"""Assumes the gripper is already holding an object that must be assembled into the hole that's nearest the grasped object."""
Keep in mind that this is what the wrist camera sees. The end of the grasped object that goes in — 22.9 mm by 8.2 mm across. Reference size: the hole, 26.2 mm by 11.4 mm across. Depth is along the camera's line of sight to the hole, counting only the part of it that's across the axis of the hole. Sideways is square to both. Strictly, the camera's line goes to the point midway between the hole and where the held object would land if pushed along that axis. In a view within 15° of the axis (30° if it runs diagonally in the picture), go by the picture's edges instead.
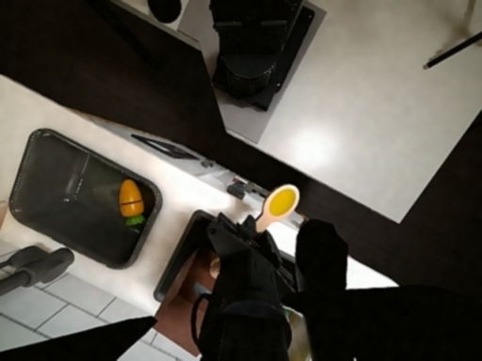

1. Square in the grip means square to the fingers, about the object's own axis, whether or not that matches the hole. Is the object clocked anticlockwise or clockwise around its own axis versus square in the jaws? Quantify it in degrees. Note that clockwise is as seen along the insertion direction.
5° anticlockwise

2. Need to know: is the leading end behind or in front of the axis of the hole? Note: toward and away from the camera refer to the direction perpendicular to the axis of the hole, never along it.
Behind

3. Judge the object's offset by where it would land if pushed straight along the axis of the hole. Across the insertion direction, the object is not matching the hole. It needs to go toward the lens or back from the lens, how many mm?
Toward the lens, 8.9 mm.

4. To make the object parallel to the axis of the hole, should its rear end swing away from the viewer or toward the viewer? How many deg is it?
5° toward
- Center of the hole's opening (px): [203, 292]
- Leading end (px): [213, 274]
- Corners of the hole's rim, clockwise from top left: [196, 282], [213, 294], [211, 303], [193, 290]
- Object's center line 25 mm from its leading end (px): [226, 260]
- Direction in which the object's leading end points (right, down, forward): [-0.67, 0.74, 0.02]
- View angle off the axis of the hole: 47°
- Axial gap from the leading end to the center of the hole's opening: 17.5 mm
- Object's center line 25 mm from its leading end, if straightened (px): [225, 261]
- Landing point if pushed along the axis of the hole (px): [204, 284]
